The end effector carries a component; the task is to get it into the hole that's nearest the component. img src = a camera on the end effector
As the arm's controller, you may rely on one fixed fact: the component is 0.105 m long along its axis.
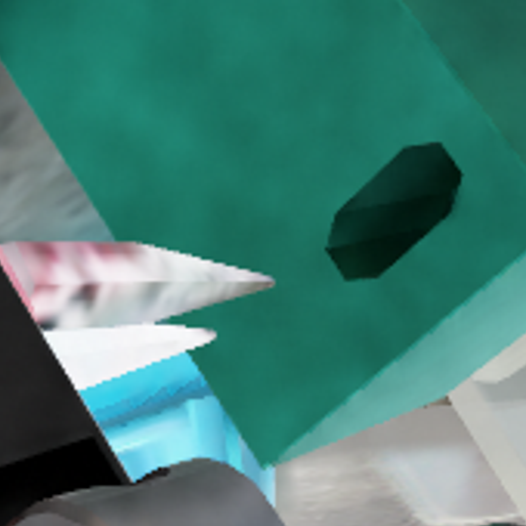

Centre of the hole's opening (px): (391, 213)
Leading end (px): (242, 308)
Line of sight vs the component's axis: 40 degrees
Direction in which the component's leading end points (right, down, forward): [0.67, -0.05, 0.74]
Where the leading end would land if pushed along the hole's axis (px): (364, 277)

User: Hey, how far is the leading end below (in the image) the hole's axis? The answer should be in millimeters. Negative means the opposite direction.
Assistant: 7

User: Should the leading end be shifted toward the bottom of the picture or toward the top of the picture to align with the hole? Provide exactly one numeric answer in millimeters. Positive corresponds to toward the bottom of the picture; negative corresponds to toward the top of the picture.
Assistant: -7

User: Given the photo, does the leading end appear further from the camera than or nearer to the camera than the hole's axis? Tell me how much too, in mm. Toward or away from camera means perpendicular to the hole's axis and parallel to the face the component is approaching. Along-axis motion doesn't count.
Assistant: 6 mm further

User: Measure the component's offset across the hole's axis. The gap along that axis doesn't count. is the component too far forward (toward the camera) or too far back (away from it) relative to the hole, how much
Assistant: too far back, 6 mm

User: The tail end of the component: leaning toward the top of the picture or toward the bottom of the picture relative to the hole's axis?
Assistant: Up

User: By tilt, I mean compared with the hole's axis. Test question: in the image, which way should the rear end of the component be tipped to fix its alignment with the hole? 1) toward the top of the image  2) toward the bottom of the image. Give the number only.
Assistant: 2

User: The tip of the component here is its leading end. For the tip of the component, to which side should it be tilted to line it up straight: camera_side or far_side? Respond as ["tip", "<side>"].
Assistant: ["tip", "far_side"]

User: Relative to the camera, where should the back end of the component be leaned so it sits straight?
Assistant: Toward the camera
